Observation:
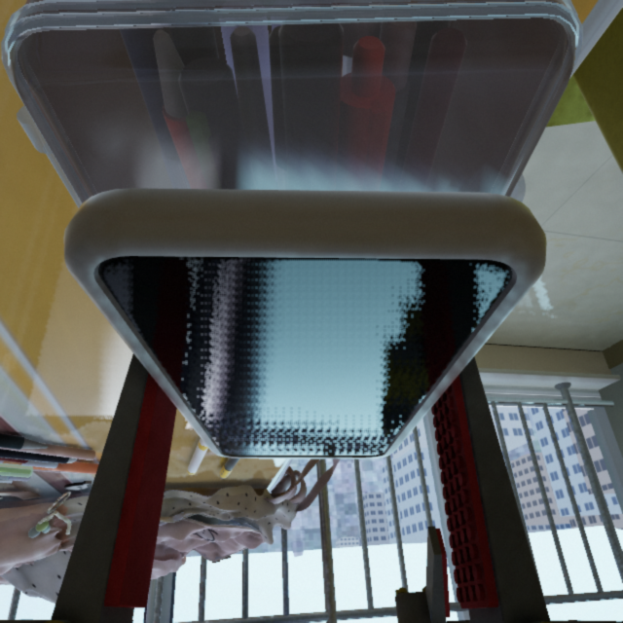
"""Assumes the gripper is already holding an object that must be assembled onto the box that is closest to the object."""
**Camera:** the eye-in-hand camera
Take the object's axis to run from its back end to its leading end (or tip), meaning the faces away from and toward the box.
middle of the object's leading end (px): (304, 369)
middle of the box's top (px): (304, 352)
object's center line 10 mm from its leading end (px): (304, 404)
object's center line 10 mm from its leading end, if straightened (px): (306, 403)
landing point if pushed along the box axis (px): (303, 352)

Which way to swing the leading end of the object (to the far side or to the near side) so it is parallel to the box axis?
far side

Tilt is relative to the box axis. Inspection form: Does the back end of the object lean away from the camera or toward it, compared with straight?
The back end leans 2° away from the camera.

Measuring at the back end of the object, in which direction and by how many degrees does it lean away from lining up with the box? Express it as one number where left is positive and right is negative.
+3°

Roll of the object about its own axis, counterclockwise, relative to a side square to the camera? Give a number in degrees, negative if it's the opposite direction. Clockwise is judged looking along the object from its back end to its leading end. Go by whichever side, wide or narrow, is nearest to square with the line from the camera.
0

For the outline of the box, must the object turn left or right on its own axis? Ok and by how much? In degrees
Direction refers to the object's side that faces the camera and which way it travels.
left, 1°
